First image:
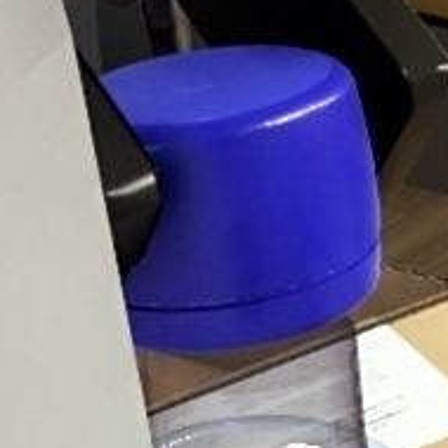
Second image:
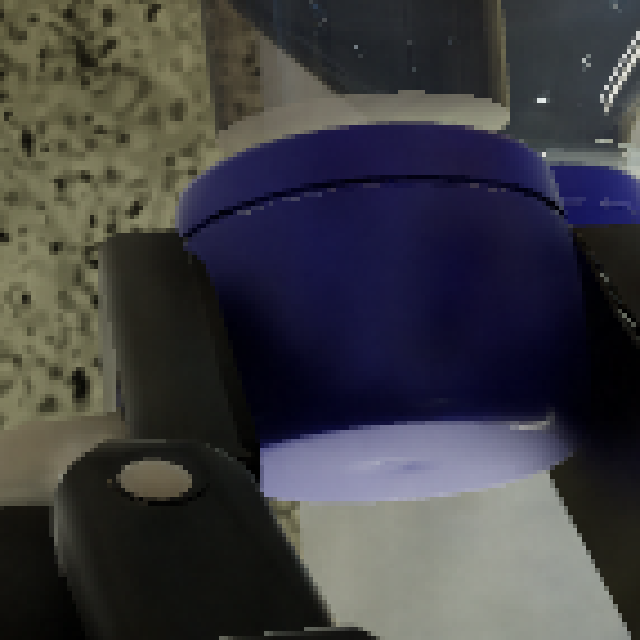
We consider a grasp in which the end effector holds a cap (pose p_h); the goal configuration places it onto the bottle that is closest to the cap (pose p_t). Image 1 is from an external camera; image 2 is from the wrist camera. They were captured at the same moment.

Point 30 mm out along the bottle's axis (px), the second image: (400, 518)
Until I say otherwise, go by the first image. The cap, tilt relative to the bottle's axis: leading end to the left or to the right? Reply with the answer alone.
Right
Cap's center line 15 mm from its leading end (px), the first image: (211, 152)
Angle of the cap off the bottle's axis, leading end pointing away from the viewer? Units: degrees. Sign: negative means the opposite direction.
-5.9
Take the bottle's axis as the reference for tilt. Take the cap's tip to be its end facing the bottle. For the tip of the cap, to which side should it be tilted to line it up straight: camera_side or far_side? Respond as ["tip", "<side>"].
["tip", "far_side"]
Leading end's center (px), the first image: (234, 297)
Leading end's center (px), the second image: (360, 190)
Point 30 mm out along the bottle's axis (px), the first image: (223, 51)
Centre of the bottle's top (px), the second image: (361, 132)
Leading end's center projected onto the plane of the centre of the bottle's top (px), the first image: (237, 339)
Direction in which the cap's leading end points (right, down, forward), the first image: [0.12, 0.90, 0.43]
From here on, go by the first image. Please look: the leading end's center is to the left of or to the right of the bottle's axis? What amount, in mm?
Left, 0.6 mm
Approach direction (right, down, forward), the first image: [0.03, 0.86, 0.52]
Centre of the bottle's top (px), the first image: (243, 338)
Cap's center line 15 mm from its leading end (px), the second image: (382, 376)
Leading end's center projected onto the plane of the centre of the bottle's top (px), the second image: (354, 132)
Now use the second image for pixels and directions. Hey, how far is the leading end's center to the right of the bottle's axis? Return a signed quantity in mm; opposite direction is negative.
-0.6
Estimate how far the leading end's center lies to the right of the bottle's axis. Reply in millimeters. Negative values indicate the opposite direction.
-0.6
